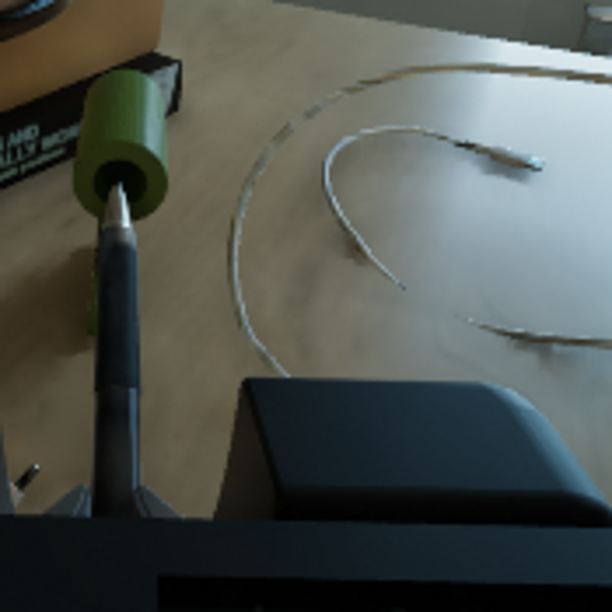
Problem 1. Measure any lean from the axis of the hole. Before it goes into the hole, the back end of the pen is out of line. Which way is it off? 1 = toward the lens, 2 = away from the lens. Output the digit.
2
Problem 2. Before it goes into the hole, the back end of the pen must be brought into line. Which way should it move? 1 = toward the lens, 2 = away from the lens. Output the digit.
1
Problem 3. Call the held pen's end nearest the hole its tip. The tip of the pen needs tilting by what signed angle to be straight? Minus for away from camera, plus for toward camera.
-20°
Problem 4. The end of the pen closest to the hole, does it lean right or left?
It leans left.
